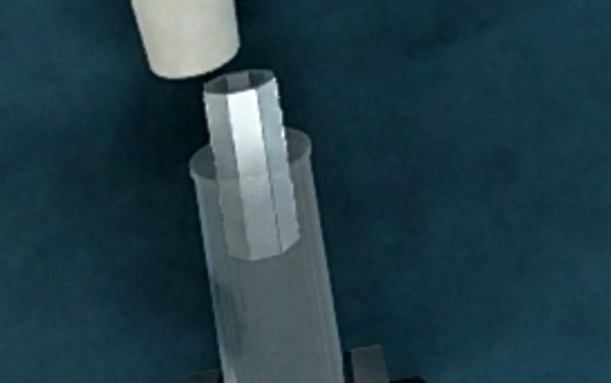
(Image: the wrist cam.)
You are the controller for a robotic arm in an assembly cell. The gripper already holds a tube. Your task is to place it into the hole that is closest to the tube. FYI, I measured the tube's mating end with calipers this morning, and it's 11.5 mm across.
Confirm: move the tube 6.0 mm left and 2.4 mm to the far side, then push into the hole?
Not yet. Tilt the tube's tail end 3° right and 8° to the far side, pivoting on its leading end. Then make that move, and slide it straight in.
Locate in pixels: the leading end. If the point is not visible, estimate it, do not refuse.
[238, 81]
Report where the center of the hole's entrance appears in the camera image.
[196, 58]
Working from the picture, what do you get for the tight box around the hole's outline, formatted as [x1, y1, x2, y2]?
[157, 40, 234, 77]
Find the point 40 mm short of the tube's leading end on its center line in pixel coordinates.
[279, 342]
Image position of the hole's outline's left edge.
[156, 68]
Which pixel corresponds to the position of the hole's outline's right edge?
[234, 47]
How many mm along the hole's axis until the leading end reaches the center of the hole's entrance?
4.6 mm
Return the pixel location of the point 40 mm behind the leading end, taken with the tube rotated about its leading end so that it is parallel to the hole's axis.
[287, 316]
